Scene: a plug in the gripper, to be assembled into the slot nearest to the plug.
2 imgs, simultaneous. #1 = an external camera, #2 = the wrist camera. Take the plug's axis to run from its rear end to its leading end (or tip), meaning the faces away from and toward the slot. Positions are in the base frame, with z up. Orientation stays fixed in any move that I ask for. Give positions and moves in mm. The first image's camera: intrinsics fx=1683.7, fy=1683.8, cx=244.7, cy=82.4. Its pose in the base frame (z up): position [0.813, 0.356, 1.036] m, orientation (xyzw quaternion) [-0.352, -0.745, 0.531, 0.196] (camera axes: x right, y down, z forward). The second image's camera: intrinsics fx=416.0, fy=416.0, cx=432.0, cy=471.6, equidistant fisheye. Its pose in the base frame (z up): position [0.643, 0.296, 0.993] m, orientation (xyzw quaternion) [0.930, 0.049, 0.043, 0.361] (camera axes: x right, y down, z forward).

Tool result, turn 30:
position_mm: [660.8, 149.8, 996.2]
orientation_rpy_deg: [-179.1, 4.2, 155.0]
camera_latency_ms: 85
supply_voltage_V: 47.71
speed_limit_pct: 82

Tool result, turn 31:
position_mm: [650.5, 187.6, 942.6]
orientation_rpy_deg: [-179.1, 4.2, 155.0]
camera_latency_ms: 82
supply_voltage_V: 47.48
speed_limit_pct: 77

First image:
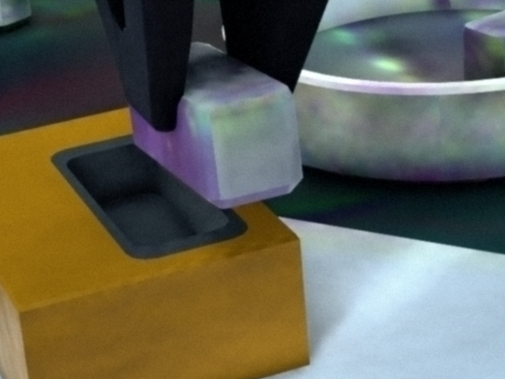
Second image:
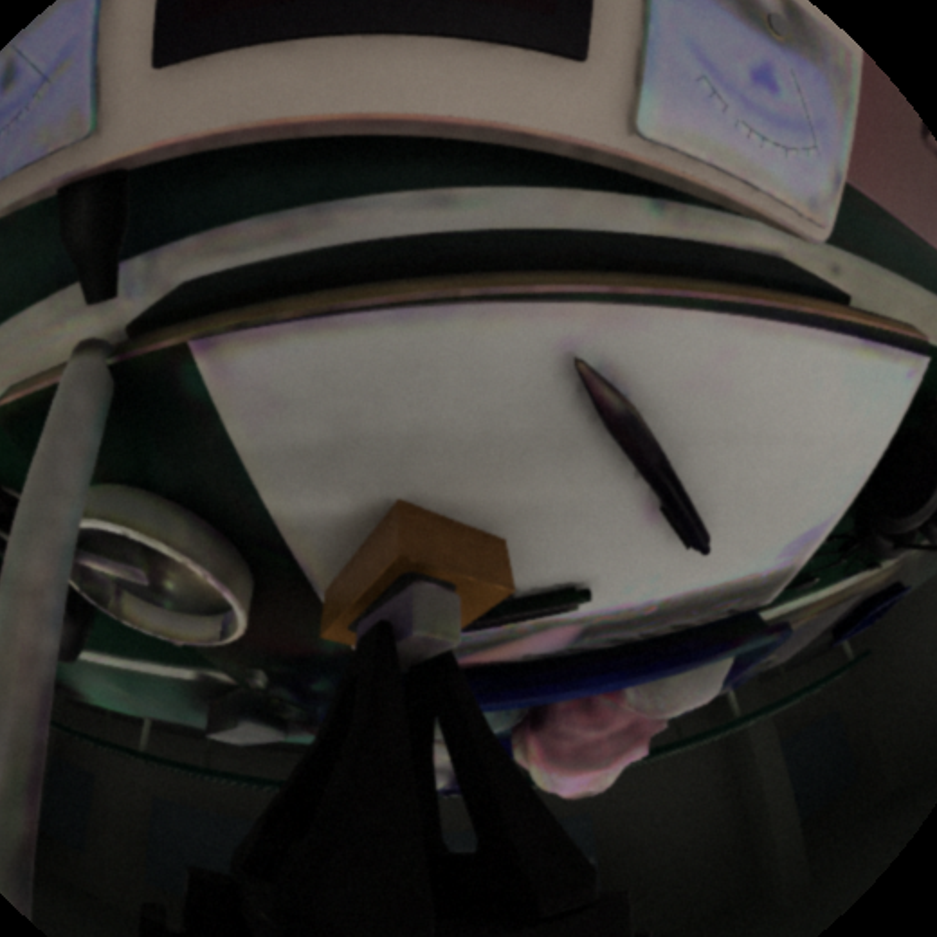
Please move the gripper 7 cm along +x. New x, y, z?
[720.5, 187.6, 942.6]
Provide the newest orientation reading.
[-179.1, 4.2, 155.0]
